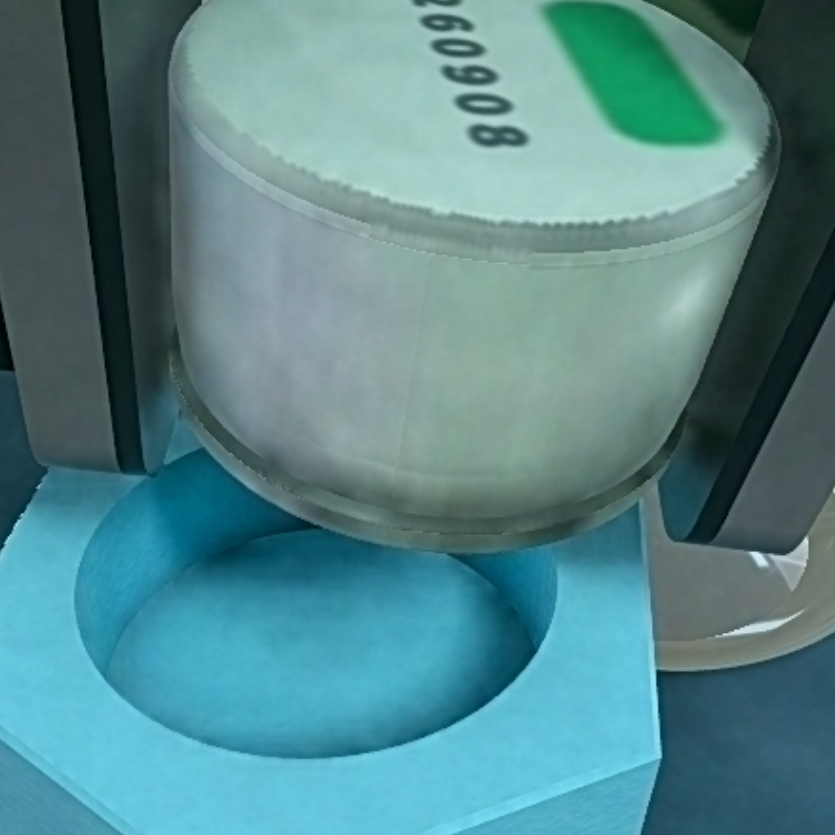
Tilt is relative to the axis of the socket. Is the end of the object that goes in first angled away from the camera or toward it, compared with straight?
away

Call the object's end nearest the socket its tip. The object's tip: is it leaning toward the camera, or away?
away

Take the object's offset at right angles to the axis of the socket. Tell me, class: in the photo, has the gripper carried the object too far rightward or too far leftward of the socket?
It has carried it too far rightward.

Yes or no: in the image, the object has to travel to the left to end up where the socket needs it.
Yes

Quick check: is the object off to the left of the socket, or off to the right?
It's off to the right.

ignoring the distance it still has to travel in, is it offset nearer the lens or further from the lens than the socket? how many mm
further from the lens, 2.0 mm

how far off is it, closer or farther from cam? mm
farther, 2.0 mm

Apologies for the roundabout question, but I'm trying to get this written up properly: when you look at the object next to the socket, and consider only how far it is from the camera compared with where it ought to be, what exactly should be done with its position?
Move it closer to the camera

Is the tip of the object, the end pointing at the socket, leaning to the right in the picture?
No
